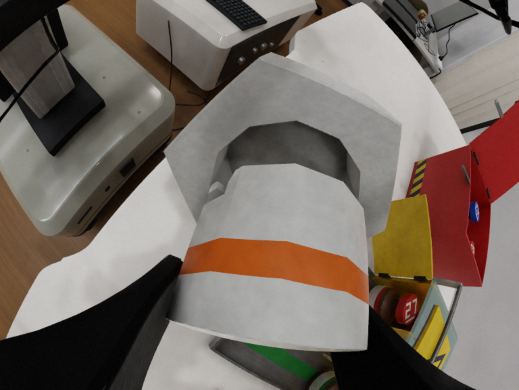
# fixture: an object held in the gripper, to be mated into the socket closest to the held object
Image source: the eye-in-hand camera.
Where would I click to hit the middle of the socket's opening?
(285, 194)
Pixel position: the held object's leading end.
(283, 220)
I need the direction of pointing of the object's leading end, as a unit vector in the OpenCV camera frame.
[0.17, -0.77, 0.61]
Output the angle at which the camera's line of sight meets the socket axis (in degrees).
38 deg
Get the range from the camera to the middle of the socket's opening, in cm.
9.7 cm
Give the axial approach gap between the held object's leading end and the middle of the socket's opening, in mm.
10.0 mm
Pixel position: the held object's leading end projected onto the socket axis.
(283, 210)
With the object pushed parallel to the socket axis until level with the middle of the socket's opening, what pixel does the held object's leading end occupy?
(284, 204)
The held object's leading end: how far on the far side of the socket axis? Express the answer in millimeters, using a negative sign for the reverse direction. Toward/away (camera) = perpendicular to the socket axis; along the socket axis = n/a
5.3
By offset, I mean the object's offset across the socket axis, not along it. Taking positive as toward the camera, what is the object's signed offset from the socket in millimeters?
-5.3 mm
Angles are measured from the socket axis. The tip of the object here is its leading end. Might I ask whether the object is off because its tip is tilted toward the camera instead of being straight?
Yes
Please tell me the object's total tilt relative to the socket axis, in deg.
14 deg
